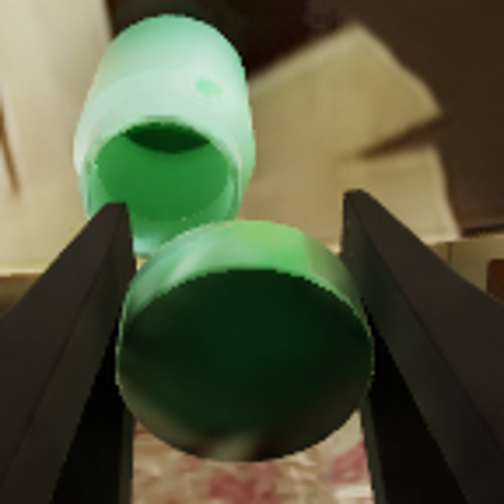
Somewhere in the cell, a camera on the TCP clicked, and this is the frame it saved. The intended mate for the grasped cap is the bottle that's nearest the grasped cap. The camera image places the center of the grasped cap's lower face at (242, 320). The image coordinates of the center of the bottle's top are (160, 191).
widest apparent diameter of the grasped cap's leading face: 237 px
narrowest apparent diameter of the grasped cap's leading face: 189 px
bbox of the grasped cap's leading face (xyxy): [123, 218, 360, 407]
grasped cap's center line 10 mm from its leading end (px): (245, 371)
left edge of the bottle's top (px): (77, 190)
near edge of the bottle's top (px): (159, 113)
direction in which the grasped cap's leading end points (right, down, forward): [-0.06, -0.34, 0.94]
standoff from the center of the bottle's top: 28 mm
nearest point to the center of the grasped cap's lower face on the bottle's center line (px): (151, 294)
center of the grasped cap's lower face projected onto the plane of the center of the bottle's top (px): (234, 214)
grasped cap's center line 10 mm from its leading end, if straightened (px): (246, 370)
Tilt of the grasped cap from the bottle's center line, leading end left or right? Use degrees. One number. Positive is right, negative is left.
0
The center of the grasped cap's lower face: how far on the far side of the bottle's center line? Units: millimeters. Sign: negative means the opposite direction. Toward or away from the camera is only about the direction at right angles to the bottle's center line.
4
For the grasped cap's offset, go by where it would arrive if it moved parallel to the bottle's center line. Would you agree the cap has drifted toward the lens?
No
